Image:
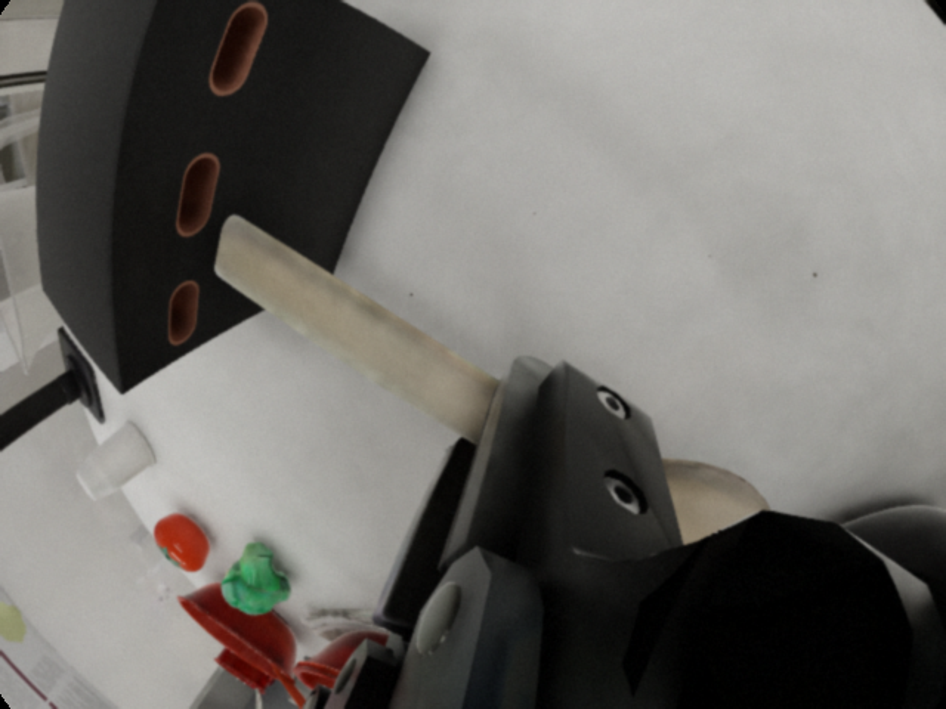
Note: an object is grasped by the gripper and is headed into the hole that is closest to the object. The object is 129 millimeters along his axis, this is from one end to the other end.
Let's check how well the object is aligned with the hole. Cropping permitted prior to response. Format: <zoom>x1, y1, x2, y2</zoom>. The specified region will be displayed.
<zoom>120, 100, 460, 440</zoom>
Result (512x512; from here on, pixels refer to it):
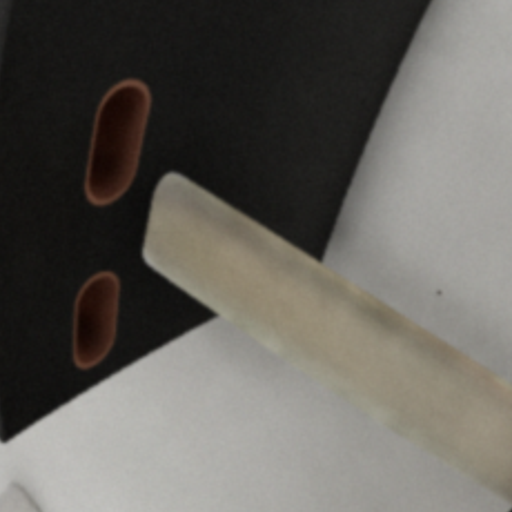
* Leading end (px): (157,216)
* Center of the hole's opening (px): (117,144)
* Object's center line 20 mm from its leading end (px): (274,295)
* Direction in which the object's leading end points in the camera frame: [-0.85, -0.53, -0.05]
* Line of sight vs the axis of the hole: 44 degrees
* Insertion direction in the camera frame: [-0.85, -0.53, 0.00]
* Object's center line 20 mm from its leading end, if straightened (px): (270,294)
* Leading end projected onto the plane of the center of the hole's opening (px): (120,189)
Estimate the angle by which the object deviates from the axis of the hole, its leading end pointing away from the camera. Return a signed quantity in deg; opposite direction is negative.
-3
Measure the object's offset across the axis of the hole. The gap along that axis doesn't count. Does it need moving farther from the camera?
No.
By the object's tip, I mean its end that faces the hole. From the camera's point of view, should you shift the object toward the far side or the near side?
The near side
